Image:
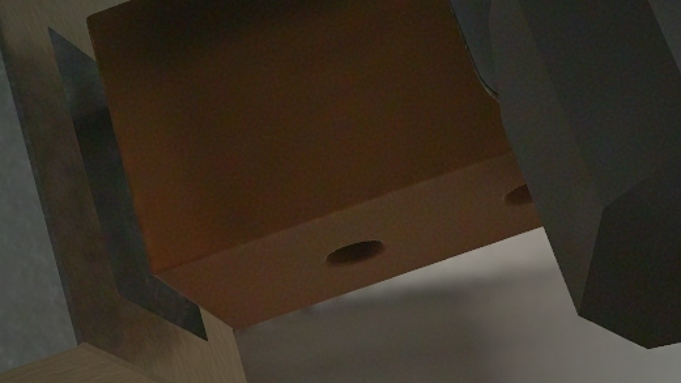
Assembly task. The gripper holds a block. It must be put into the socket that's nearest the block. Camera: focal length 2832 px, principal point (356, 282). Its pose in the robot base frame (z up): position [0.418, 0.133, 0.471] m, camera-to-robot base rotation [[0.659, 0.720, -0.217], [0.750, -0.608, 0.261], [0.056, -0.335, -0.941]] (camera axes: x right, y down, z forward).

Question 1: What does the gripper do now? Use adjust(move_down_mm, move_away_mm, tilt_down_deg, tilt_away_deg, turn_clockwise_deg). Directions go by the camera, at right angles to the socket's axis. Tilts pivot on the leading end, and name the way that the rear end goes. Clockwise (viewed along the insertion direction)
adjust(-0.2, -0.3, 0, 0, -2)
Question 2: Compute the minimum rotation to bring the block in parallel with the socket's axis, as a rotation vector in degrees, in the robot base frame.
[0, 0, 0]
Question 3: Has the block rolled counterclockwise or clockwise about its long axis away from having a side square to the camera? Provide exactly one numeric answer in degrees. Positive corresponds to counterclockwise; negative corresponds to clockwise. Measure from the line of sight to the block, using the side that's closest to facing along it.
-20.3
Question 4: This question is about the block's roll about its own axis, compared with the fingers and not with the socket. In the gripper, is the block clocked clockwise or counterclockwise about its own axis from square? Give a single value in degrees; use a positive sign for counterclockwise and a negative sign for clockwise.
15.1
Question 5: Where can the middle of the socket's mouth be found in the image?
(130, 188)
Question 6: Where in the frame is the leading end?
(161, 179)
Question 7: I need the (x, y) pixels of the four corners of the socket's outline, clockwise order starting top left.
(46, 25), (140, 94), (208, 342), (118, 295)
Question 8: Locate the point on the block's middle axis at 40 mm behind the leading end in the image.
(415, 89)
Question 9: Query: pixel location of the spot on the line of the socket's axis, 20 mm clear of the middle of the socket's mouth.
(255, 144)
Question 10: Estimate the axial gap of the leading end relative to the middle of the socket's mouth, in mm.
4.8 mm
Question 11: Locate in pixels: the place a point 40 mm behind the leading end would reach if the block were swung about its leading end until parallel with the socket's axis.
(415, 88)
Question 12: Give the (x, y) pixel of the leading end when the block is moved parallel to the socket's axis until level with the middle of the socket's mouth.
(131, 189)
